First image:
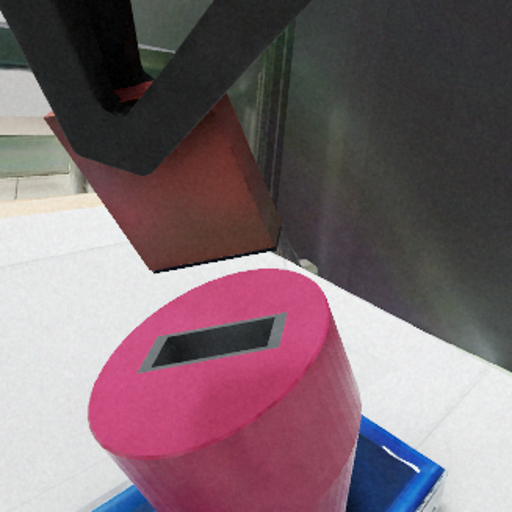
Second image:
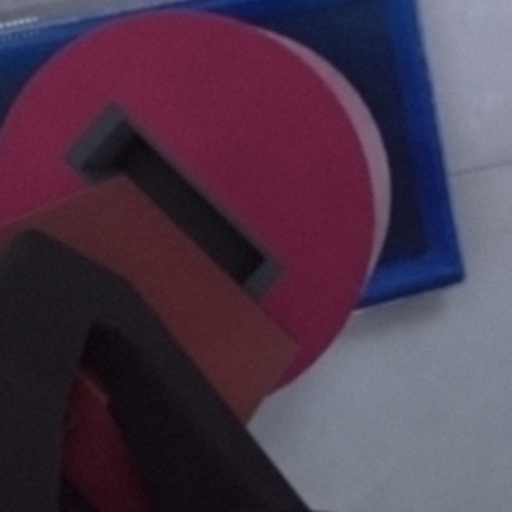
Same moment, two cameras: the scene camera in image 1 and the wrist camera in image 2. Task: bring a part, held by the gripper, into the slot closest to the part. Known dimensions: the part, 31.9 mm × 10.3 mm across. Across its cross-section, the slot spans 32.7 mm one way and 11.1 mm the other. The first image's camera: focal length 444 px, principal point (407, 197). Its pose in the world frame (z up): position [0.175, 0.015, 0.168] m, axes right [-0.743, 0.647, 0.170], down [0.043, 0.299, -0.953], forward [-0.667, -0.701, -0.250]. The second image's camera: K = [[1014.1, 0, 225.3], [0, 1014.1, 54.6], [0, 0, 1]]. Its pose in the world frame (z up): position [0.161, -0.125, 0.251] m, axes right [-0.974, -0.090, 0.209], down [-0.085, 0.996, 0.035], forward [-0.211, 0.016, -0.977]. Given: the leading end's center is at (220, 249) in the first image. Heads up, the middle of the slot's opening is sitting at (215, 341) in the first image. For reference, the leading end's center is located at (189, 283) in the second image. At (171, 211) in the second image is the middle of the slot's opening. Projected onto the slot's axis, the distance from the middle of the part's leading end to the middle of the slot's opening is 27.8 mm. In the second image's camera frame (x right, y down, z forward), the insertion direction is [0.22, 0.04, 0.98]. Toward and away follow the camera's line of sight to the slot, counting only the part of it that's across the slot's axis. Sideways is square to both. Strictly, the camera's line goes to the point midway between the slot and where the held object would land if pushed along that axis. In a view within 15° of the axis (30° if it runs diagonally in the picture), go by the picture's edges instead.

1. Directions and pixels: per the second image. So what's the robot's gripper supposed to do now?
Swing the part's back end 2° up in the image and 5° closer to the camera, pivoting on its leading end. Move the part 10.3 mm up in the image and 6.0 mm farther from the camera. Then push it straight in.
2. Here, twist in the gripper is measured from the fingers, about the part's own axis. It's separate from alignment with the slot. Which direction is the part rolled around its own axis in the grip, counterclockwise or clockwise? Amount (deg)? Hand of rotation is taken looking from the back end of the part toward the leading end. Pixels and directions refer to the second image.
Counterclockwise, 1°
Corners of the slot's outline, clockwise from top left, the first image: (167, 337), (275, 317), (267, 346), (150, 367)
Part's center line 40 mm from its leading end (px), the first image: (140, 105)
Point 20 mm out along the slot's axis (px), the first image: (185, 287)
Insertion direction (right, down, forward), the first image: [0.18, 0.86, 0.48]
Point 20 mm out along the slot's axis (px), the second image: (133, 227)
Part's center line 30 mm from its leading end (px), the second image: (99, 355)
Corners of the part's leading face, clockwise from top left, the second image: (128, 173), (302, 342), (251, 396), (82, 227)
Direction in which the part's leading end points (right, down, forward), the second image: [0.28, -0.04, 0.96]
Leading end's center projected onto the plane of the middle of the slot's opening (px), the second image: (232, 251)
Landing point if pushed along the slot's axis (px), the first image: (257, 327)
